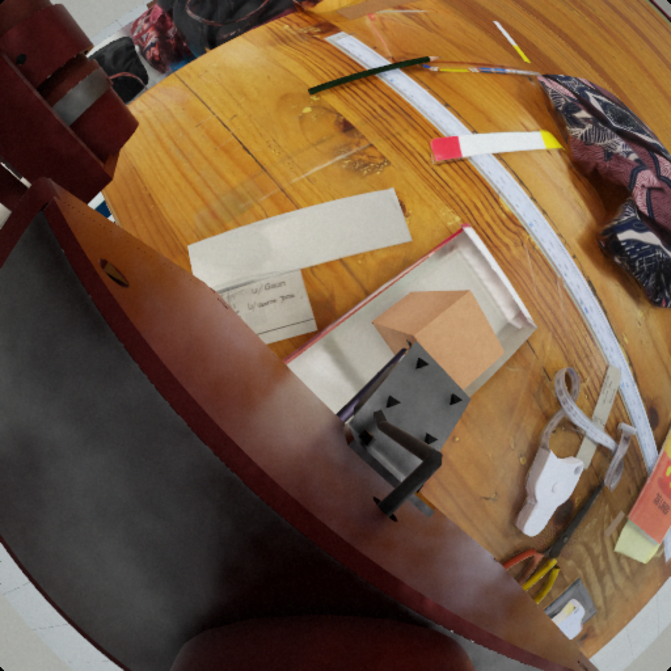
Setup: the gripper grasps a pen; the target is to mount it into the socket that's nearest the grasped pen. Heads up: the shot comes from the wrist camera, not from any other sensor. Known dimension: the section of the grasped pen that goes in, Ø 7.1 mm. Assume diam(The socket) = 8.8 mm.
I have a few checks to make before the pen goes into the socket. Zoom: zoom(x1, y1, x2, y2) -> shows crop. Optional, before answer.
zoom(330, 300, 470, 440)
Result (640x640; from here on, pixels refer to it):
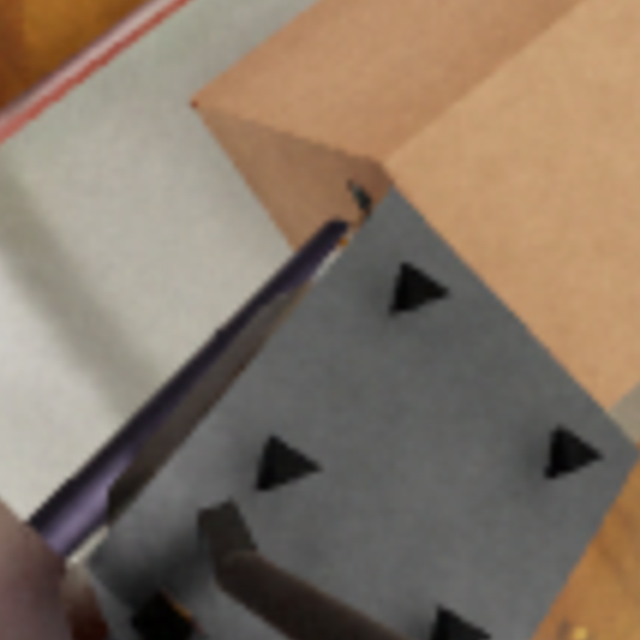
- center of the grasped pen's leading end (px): (353, 231)
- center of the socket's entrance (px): (375, 216)
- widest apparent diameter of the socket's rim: 74 px
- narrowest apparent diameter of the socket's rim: 15 px
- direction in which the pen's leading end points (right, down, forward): [0.71, -0.70, 0.05]
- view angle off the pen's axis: 80 deg
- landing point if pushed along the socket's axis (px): (372, 217)
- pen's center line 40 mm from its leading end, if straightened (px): (89, 434)

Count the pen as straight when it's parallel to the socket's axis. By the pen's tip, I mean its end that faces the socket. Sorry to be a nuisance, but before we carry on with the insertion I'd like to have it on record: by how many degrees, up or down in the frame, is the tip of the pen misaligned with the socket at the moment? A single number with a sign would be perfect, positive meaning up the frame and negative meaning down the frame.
+8°

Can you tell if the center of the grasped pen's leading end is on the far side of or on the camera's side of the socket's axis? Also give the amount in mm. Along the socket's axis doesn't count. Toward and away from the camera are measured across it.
Unclear from this view: somewhere between 9.0 mm to the camera's side and 6.0 mm to the far side. A closer look or another angle would help.
